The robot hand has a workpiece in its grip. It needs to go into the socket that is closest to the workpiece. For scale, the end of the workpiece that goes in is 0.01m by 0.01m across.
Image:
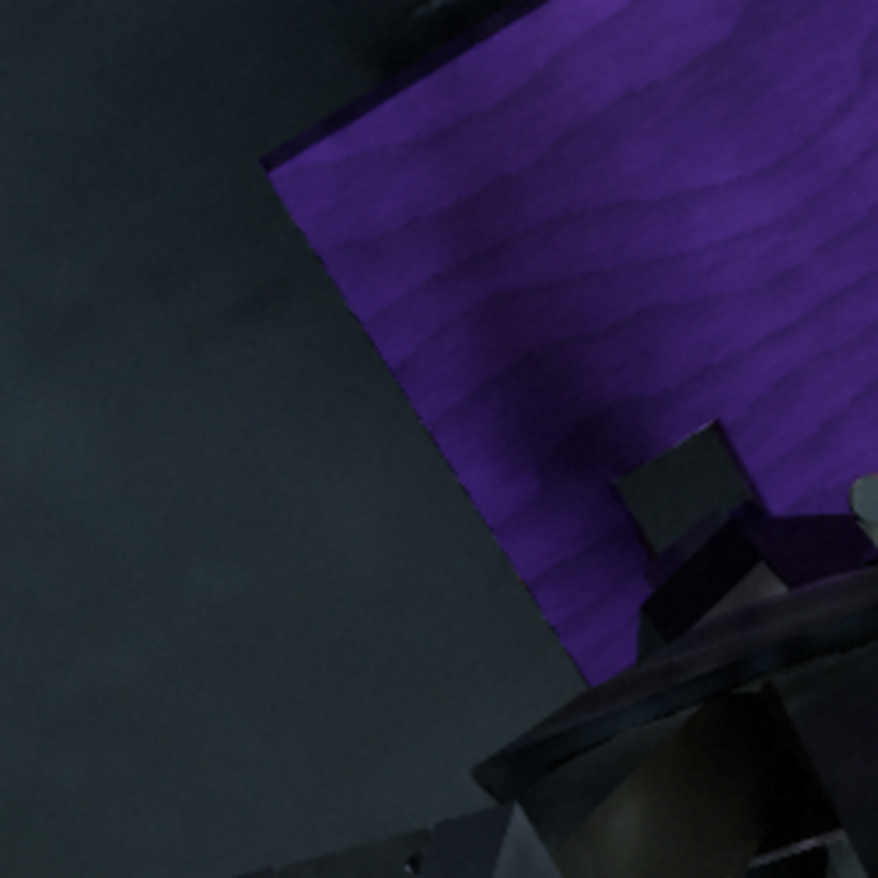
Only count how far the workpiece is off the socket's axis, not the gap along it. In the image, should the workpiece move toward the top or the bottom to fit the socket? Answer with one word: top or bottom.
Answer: top
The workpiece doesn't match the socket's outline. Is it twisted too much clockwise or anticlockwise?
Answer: anticlockwise
